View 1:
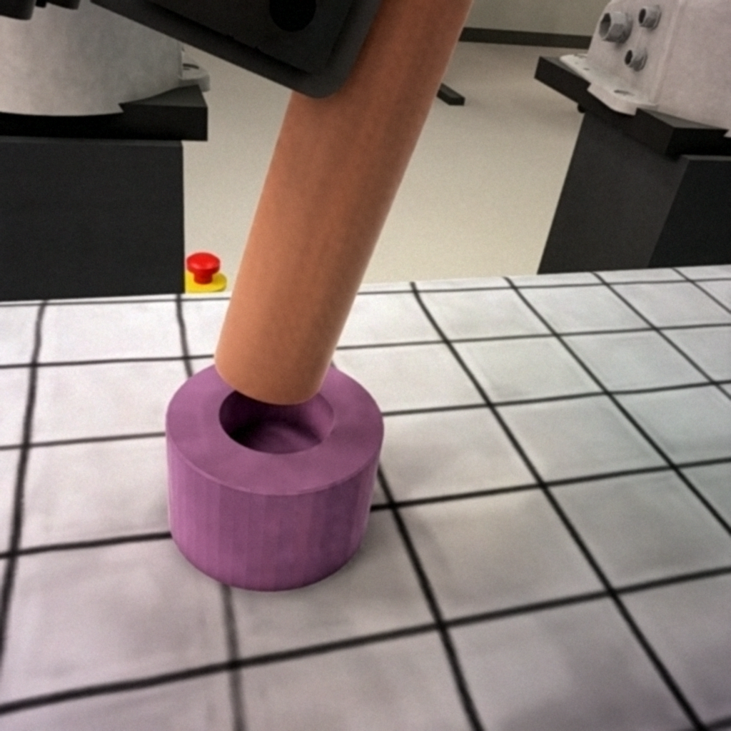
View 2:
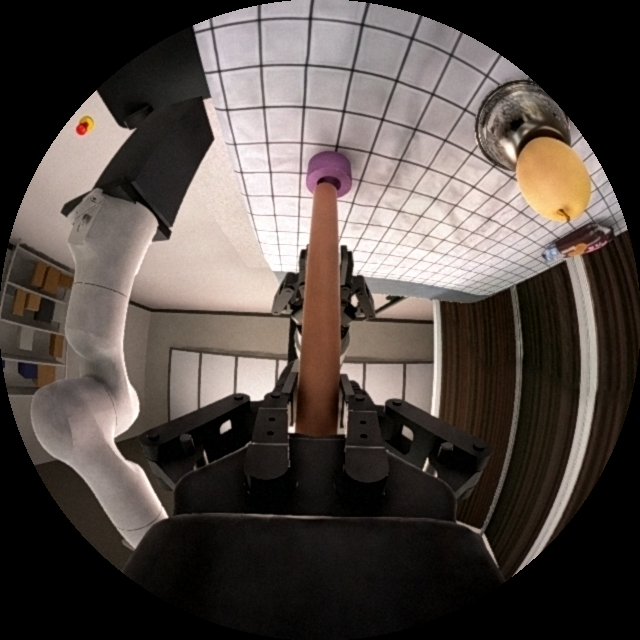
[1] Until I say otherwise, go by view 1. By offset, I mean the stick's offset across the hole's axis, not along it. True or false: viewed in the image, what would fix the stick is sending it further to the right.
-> True

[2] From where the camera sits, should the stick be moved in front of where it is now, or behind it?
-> in front

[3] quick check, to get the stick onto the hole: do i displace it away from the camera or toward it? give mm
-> toward the camera, 3 mm

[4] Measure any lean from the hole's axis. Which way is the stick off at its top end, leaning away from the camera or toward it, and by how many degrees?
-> Away from the camera, 4°

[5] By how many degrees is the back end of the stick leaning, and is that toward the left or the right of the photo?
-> 13°, toward the right.

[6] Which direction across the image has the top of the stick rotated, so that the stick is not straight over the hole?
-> Right

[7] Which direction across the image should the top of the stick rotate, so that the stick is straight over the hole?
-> Left
